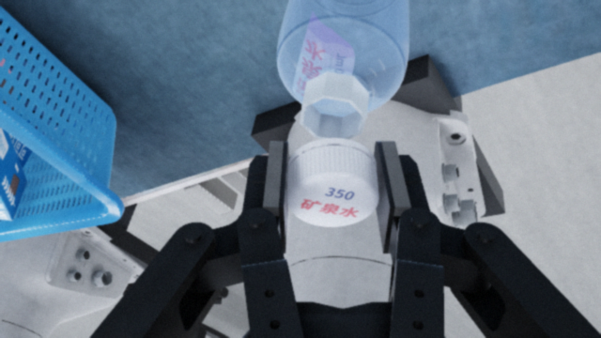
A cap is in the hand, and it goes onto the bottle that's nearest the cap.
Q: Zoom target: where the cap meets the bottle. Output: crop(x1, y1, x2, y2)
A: crop(250, 80, 410, 240)
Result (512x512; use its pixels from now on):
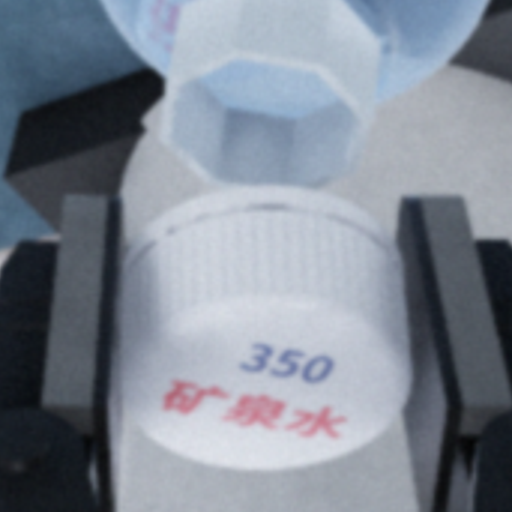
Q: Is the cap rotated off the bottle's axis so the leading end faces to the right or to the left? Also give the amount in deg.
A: 7.9 degrees left
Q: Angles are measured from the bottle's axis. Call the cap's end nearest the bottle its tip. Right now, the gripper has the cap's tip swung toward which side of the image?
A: Left
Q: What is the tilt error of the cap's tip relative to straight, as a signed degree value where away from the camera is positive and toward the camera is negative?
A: +3.2°
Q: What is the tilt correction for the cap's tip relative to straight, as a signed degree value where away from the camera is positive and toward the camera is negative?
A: -3.2°
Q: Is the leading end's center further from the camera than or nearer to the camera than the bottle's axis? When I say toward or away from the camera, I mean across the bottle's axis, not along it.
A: Further
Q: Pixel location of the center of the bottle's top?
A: (263, 128)
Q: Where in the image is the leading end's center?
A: (261, 278)
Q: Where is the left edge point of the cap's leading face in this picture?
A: (121, 273)
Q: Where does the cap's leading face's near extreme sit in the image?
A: (274, 183)
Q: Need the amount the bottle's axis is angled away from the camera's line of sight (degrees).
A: 48.2
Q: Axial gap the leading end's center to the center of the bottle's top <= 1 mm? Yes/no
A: No
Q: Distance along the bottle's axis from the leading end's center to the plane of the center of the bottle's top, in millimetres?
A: 21.7 mm
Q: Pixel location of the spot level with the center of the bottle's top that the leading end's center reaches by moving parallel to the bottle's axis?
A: (279, 140)
